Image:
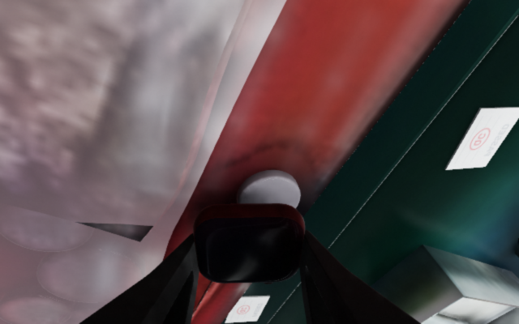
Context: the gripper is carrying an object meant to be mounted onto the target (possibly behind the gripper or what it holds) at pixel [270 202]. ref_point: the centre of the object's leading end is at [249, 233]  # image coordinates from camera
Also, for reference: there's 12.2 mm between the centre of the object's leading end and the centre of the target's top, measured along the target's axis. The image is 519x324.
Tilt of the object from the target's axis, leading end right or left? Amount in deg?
Right, 7.1°
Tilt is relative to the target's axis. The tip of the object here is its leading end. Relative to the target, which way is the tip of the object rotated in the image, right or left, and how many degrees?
Right, 7.1 degrees
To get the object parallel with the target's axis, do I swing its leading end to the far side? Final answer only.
No
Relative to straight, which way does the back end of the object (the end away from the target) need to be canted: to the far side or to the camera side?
Far side
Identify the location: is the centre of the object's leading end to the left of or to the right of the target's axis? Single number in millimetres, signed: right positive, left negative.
-12.2
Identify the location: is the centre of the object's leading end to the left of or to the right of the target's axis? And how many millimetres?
Left, 12.2 mm
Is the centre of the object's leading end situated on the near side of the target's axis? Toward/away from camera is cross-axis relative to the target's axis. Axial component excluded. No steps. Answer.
No
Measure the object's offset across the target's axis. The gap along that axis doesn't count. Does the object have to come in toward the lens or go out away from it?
in
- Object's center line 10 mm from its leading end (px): [249, 252]
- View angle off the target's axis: 46.5°
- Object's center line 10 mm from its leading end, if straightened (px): [253, 253]
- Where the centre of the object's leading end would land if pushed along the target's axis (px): [245, 212]
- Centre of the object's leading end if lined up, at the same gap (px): [275, 222]
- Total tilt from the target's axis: 9.6°
